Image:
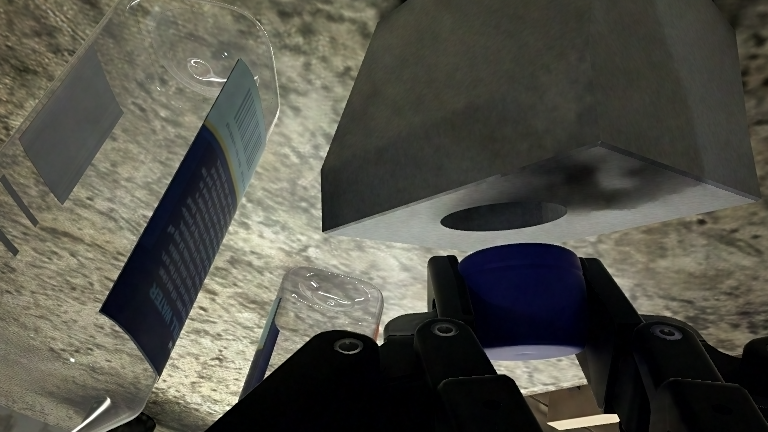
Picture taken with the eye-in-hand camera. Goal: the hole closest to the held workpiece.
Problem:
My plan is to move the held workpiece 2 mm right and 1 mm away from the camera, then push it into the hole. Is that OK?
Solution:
No. That move goes the wrong way. Swing the held workpiece's tail end 7° away from the camera, pivoting on its leading end. Shift the held workpiece 2 mm left and 1 mm away from the camera. Then guide it straight in.
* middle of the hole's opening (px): (502, 217)
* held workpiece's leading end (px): (516, 259)
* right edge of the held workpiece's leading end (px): (577, 254)
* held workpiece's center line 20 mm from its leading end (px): (524, 339)
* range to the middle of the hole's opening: 16.5 cm
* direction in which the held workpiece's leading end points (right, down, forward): [-0.02, -0.93, 0.35]
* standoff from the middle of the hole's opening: 11 mm
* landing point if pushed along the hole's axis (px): (512, 216)
